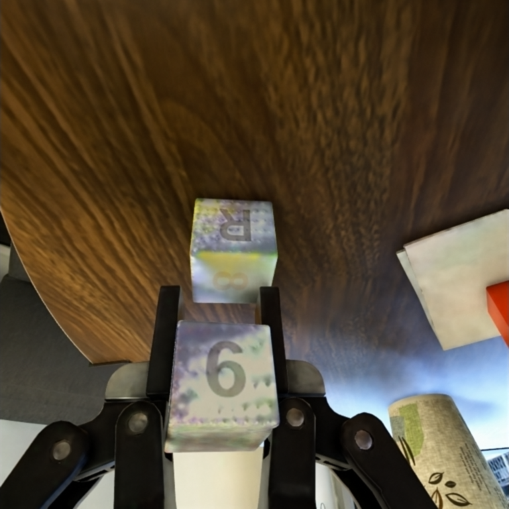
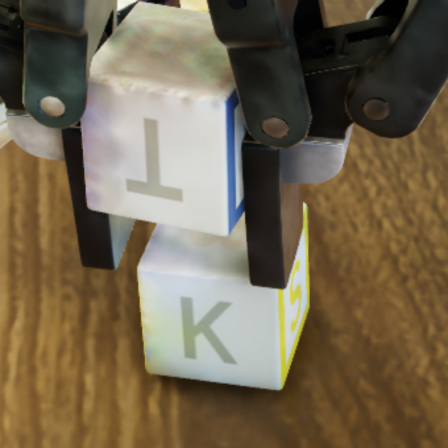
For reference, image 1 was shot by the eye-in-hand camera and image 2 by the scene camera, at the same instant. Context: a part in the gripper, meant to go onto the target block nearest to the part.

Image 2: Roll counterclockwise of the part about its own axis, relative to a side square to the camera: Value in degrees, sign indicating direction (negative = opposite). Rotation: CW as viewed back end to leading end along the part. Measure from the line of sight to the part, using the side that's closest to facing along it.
-23

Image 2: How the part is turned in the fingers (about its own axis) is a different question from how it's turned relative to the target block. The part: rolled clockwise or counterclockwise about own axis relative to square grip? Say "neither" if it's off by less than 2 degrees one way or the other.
Clockwise

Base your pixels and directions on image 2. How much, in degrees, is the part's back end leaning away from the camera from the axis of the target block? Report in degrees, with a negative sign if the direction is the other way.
0

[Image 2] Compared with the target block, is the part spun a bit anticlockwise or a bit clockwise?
clockwise

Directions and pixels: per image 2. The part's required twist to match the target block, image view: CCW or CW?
CCW

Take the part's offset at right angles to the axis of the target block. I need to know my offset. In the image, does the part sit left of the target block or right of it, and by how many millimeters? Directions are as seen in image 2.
Left of it, 7.2 mm

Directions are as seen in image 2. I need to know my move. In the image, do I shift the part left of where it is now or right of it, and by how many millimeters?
Right of it, 7.2 mm

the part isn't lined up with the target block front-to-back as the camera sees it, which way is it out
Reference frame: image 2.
forward, toward the camera

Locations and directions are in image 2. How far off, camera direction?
9.0 mm too close to the camera.

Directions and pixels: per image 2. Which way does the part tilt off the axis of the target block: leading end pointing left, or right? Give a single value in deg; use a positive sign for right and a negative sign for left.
-1

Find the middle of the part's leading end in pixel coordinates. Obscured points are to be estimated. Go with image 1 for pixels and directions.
(218, 343)

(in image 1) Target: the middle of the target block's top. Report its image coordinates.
(232, 281)

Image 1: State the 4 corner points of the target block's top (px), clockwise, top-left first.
(189, 253), (278, 255), (268, 304), (192, 303)

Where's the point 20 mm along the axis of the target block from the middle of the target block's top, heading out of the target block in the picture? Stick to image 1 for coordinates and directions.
(232, 330)

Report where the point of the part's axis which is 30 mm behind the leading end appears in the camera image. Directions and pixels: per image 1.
(217, 437)

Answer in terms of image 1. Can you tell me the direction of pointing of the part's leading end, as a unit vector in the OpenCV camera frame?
[-0.06, -0.75, 0.66]

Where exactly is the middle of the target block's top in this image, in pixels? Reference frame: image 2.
(223, 232)

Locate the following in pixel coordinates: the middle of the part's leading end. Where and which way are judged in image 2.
(185, 183)

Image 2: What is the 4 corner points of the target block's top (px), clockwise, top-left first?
(171, 185), (308, 199), (279, 283), (134, 267)

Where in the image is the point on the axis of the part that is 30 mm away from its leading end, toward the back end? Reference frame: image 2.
(179, 51)

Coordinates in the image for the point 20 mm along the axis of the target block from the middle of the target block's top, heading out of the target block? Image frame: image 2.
(219, 151)

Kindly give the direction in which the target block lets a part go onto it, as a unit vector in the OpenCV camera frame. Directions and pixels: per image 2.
[0.06, 0.80, 0.60]

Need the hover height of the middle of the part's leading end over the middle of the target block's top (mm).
18.9 mm

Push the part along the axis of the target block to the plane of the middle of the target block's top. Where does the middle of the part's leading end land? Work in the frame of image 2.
(189, 260)

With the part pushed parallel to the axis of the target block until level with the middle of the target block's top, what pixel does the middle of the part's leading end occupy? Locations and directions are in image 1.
(219, 298)
